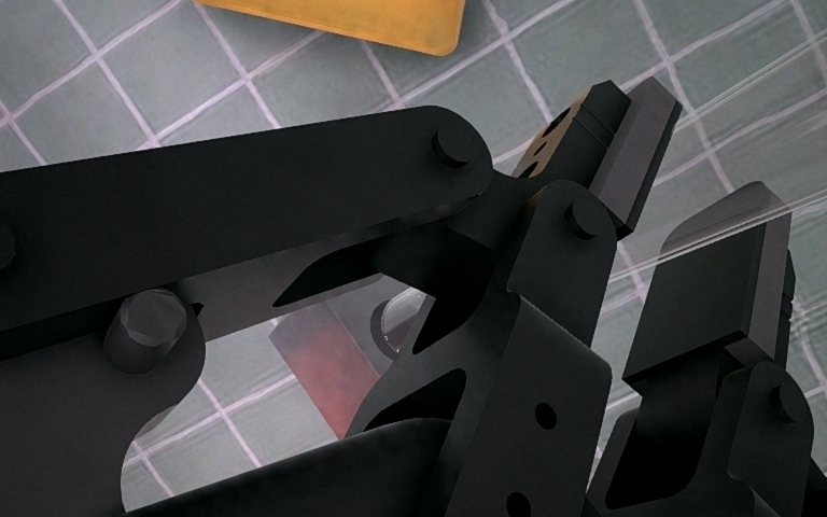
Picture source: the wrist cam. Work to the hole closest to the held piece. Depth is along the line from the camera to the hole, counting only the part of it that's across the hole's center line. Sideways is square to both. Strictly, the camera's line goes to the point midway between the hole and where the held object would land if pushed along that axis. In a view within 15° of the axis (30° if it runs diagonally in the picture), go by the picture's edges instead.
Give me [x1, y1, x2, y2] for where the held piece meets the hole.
[340, 250, 470, 380]
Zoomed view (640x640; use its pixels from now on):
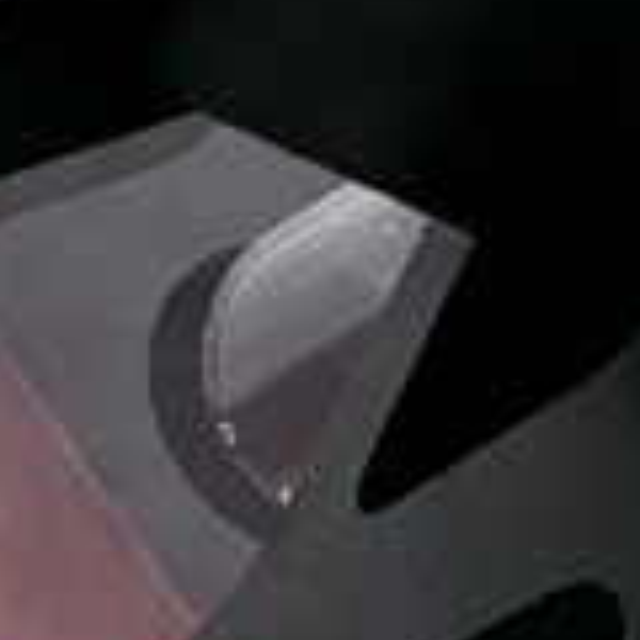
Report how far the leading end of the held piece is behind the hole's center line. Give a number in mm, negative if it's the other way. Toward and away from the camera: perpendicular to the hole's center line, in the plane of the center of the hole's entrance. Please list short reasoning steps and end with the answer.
Leading end at [352, 370], hole at [298, 397]
Gap along the axis ≈ 4.1 mm
Pushed straight in, it lands at [320, 394]
Its miss has a component of 19.1 px away from the viewer
Scale that way ≈ 12.98 px/mm
Offset = 19.1 / 12.98 = 1.5 mm
Answer: 1.5
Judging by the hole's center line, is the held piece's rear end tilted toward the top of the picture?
no
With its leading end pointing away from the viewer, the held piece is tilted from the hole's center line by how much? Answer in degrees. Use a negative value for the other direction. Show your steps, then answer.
Leading end at [352, 370]
10 mm back along its center line: [419, 337]
If it were straight, that would be at [434, 308]
The difference has a component of 26.8 px toward the viewer
At about 13.22 px/mm, that's 26.8 / 13.22 = 2.0 mm
Its rear end leans asin(2.0 / 10) = 12° that way, so its leading end points away from the viewer
Answer: 12
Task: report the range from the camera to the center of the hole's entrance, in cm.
22.1 cm
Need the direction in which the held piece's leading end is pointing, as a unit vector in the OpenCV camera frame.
[-0.39, 0.28, 0.88]
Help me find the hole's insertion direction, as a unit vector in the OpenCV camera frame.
[-0.49, 0.44, 0.76]
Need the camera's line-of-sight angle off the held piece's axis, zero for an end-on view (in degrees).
26°
